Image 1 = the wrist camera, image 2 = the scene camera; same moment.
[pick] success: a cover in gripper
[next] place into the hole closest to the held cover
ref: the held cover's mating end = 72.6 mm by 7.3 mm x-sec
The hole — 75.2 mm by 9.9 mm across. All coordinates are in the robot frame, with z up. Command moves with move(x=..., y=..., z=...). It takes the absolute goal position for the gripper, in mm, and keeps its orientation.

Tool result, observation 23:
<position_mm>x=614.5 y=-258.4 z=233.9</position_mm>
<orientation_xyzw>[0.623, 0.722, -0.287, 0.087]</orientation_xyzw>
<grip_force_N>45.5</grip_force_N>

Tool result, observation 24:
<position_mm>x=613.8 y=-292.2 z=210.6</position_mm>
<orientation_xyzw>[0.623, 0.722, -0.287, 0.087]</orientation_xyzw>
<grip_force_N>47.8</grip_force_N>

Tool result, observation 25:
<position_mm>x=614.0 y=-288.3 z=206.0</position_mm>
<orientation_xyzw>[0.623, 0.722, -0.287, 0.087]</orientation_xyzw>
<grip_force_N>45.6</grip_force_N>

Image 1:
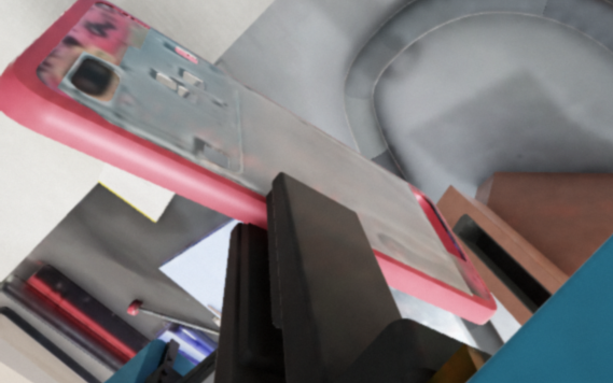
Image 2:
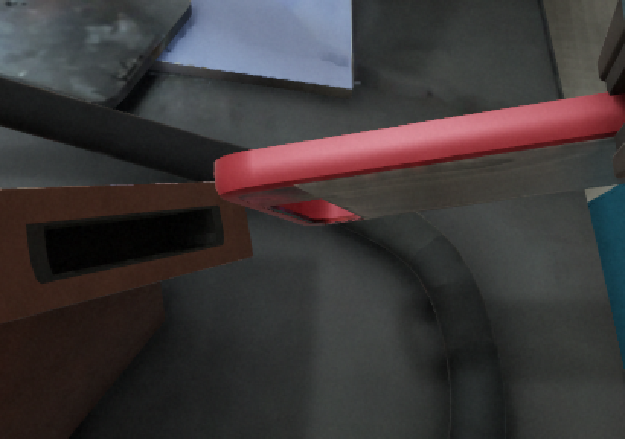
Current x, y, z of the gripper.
x=614.0 y=-288.3 z=206.0

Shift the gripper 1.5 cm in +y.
move(x=614.0, y=-273.3, z=206.0)
